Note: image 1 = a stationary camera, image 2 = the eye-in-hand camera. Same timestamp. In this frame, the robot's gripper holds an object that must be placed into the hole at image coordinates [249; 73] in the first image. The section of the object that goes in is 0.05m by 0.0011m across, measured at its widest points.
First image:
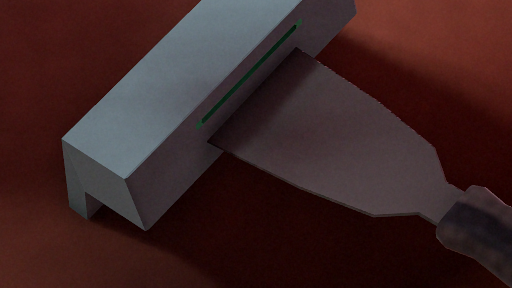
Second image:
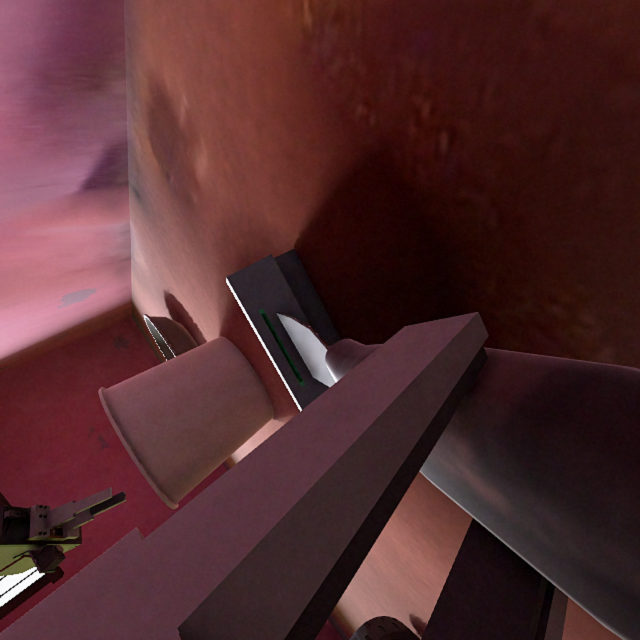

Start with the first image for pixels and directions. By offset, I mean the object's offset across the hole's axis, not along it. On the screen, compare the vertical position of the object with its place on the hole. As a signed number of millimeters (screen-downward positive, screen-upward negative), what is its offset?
+5.9 mm
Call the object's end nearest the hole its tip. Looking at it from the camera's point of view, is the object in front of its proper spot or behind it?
behind
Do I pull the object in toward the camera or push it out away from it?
Pull it in toward the camera, 6.3 mm.
